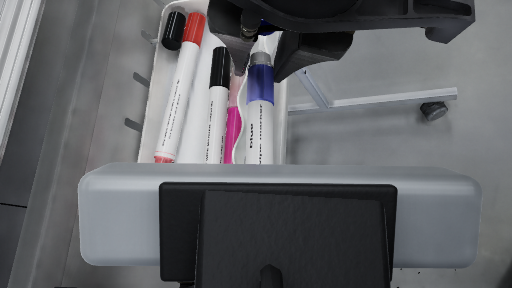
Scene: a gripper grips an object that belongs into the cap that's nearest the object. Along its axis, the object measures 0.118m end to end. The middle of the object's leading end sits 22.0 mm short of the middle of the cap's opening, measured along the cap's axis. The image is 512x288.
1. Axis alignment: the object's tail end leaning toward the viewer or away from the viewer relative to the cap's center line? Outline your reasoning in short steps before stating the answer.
If it were straight, the object would be seen about 51° from end-on
It's seen about 58° from end-on
Its tail end leans 58 - 51 = 7° away from the viewer, so its leading end points toward the viewer
Answer: Away
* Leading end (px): (260, 50)
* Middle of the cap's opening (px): (263, 28)
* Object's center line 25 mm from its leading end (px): (260, 85)
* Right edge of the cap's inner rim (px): (274, 29)
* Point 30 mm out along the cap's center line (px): (259, 63)
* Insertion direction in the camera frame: [0.10, -0.90, 0.42]
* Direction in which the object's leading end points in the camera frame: [0.02, -0.95, 0.30]
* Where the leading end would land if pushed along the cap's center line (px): (263, 24)
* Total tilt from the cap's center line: 9°
